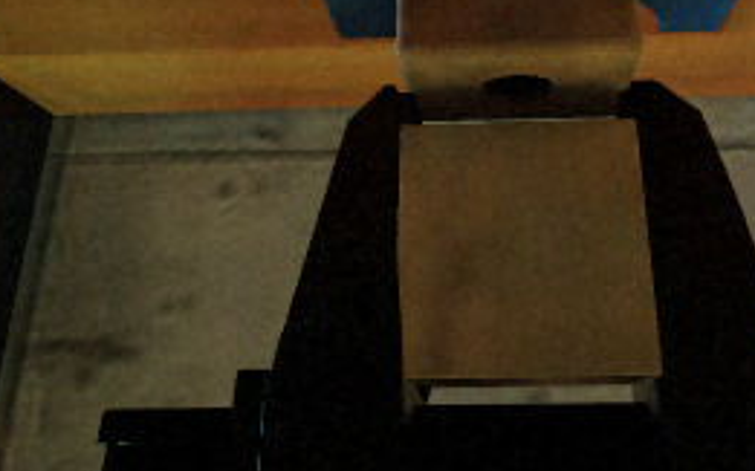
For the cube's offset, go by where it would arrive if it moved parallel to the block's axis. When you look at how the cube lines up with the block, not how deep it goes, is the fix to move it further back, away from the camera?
No
